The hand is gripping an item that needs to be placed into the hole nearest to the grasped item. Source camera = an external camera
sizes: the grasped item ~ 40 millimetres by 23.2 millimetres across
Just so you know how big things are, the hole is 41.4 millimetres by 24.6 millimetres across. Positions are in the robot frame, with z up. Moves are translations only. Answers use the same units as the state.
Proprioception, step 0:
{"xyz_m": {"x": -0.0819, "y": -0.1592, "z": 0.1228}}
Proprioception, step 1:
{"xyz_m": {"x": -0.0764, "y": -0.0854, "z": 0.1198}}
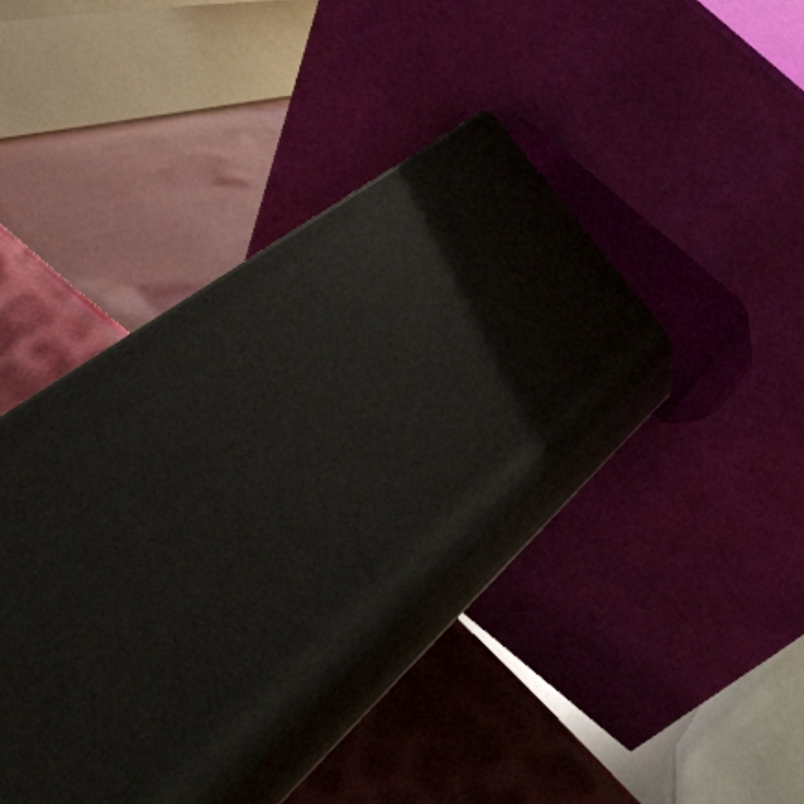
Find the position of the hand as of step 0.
{"x": -0.0819, "y": -0.1592, "z": 0.1228}
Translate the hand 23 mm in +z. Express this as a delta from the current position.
{"x": 0.0000, "y": 0.0000, "z": 0.0230}
